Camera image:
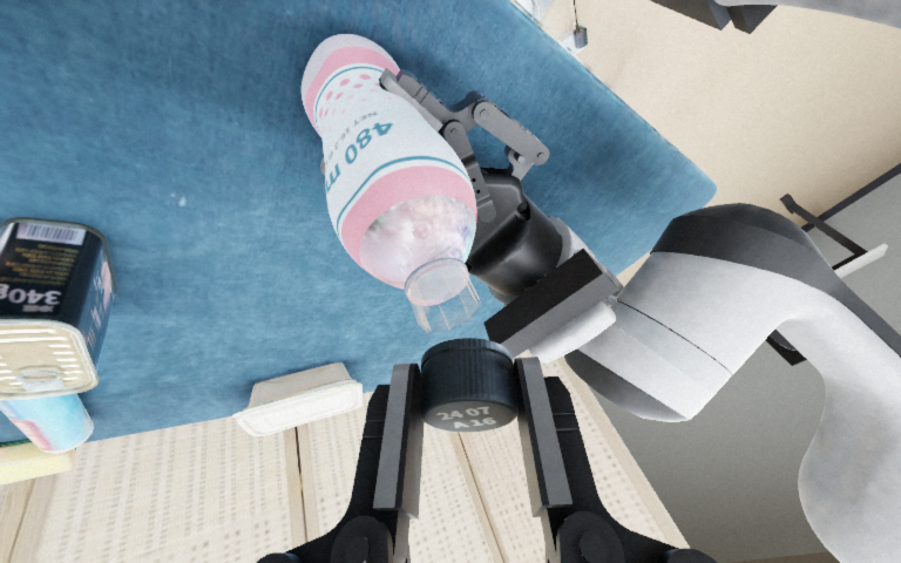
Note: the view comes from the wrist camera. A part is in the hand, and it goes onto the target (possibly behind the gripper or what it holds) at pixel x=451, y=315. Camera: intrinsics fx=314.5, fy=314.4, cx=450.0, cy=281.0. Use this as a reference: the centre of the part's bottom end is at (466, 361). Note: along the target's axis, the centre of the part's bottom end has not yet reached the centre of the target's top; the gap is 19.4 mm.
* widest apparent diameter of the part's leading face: 91 px
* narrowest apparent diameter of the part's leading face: 44 px
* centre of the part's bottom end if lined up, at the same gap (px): (471, 361)
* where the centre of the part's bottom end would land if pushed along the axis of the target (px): (446, 315)
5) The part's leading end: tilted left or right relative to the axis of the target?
right
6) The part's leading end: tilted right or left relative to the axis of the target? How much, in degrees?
right, 19.0°
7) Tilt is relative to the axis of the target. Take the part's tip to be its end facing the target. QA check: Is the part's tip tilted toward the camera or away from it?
The tip is tilted 11.8° away from the camera.
